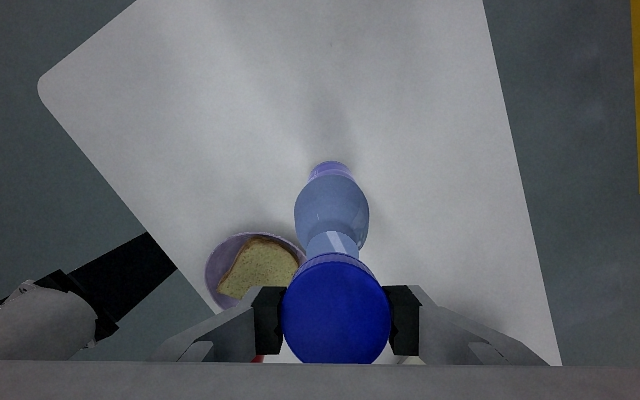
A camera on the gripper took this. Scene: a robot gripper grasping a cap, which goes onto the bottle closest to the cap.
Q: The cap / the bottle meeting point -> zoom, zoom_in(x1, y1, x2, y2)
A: zoom_in(210, 150, 430, 370)
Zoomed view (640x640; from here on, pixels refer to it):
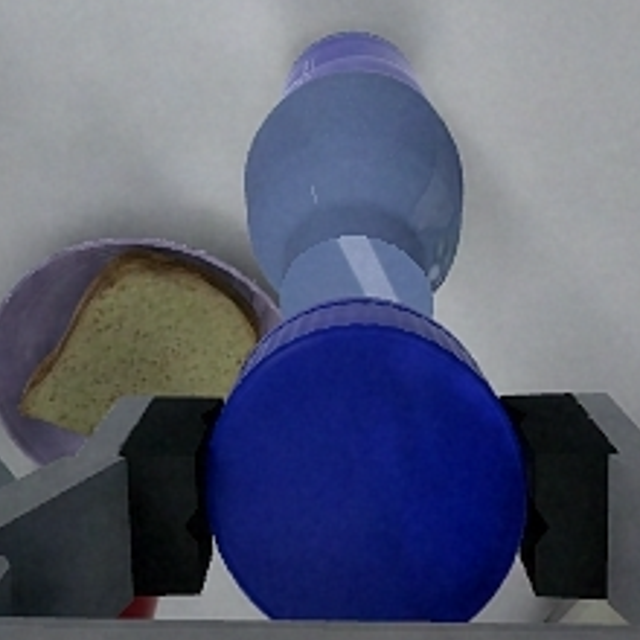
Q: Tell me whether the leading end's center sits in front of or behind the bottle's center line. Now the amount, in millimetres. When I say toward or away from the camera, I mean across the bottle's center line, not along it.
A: 5.9 mm in front
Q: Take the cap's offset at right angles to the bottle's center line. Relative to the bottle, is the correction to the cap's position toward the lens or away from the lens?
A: Away from the lens
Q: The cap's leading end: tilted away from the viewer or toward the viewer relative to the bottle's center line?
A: away
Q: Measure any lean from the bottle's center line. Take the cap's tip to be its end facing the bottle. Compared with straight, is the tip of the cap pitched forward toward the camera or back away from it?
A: The tip is pitched back away from the camera.
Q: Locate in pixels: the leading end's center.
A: [360, 431]
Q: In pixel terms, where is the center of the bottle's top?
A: [357, 304]
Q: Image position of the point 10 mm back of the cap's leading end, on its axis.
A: [361, 460]
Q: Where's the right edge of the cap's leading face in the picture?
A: [495, 429]
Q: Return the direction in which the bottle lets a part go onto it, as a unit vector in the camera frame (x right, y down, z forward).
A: [0.04, -0.31, 0.95]
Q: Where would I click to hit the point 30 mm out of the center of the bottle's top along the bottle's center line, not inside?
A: [360, 401]
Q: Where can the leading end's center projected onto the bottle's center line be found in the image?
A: [362, 461]
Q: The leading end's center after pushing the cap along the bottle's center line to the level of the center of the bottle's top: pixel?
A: [355, 281]
